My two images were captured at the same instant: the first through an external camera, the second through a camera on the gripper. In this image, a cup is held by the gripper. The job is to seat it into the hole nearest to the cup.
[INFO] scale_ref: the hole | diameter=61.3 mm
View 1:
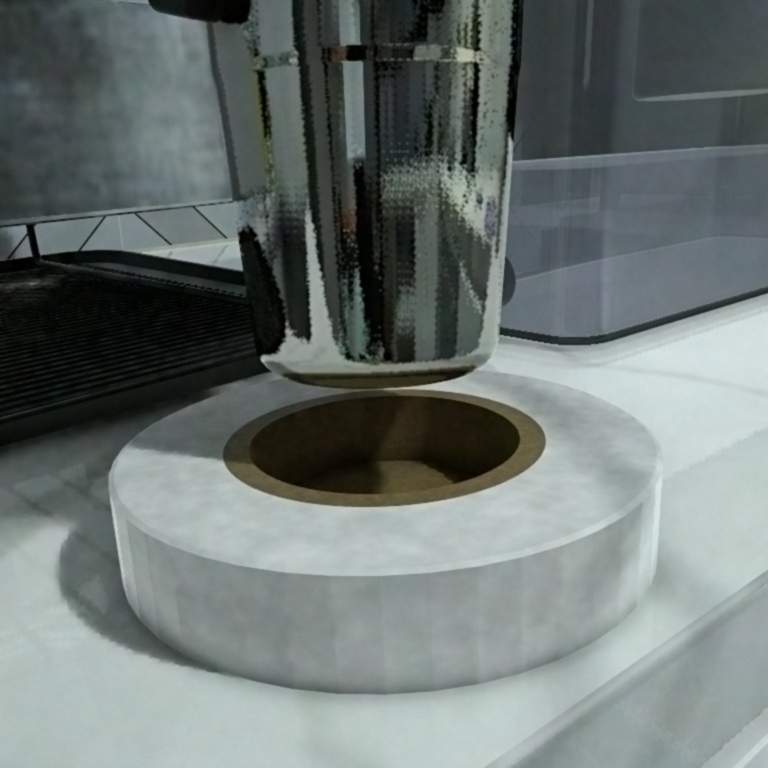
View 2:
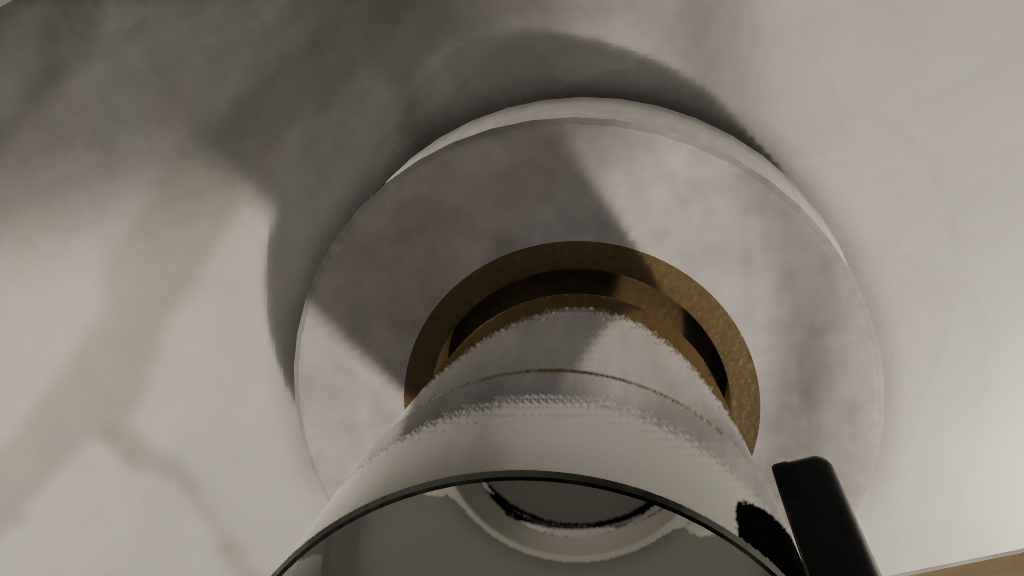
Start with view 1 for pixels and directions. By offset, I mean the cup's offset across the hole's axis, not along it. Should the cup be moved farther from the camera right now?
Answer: No
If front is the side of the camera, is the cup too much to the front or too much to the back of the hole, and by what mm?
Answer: Too much to the back, 4.6 mm.
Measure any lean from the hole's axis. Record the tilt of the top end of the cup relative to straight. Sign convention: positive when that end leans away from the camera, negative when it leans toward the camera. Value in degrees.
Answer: 4.5°
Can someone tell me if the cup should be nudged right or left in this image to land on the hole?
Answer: It should be nudged right.
